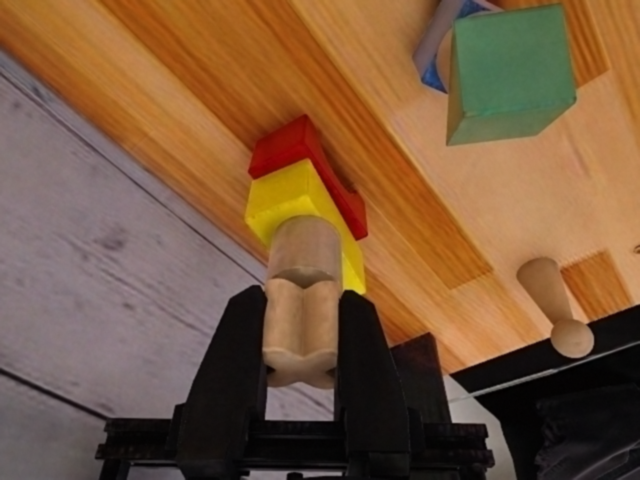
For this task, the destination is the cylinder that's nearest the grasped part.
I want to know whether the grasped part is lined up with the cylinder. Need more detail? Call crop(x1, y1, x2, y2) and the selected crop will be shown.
crop(220, 220, 420, 420)
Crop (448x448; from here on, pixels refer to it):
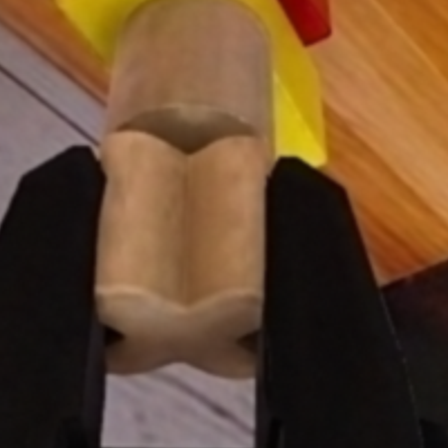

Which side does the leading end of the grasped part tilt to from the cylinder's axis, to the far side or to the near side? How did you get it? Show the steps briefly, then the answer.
If it were straight, the grasped part would be seen about 49° from end-on
It's seen about 56° from end-on
Its rear end leans 56 - 49 = 7° to the far side, so its leading end points to the near side
So: Near side

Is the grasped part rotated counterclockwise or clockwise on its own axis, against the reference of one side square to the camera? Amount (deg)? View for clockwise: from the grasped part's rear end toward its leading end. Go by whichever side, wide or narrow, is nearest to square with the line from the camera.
0 degrees

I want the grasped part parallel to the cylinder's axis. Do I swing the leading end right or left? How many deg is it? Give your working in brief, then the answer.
Leading end at (186, 184)
20 mm back along its center line: (181, 305)
If it were straight, that would be at (179, 295)
The difference has a component of 2.3 px right
At about 7.26 px/mm, that's 2.3 / 7.26 = 0.3 mm
Its rear end leans asin(0.3 / 20) = 1° that way, so its leading end points left
So: 1 degree right

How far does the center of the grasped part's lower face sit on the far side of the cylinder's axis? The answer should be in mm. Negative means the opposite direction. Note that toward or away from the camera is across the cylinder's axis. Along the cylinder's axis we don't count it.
-3.1

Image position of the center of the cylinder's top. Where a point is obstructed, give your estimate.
(187, 169)

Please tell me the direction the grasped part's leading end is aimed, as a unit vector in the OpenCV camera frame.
[0.01, -0.74, 0.67]

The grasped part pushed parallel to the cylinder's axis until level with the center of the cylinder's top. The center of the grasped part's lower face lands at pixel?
(187, 155)
